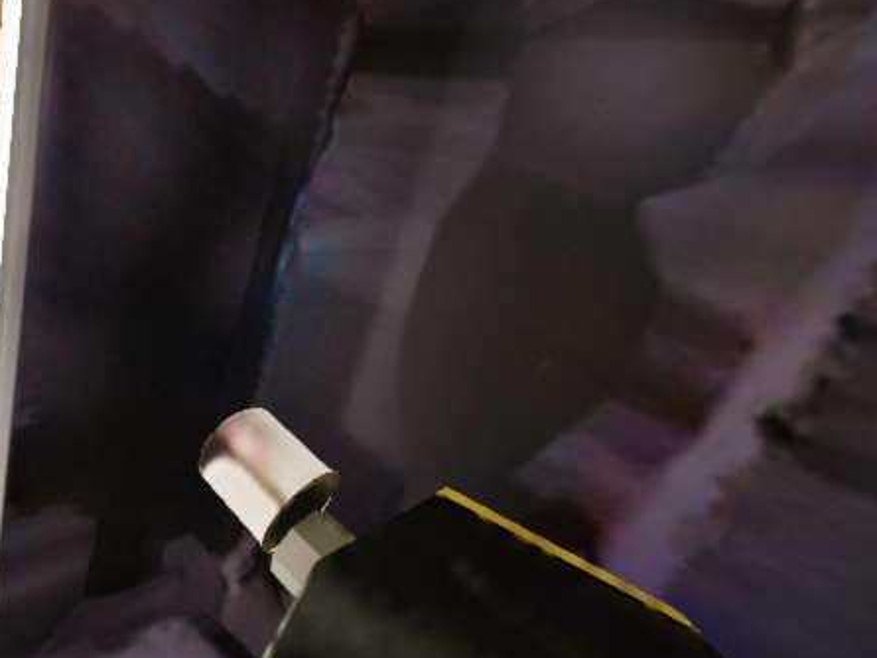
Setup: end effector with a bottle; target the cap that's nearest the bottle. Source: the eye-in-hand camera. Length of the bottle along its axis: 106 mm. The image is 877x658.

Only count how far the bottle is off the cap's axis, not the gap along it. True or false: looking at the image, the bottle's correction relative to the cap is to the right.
True

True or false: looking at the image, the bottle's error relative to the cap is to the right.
False

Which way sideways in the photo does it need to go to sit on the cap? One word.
right

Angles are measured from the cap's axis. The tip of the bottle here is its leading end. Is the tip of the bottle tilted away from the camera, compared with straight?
Yes

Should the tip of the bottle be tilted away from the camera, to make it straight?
No
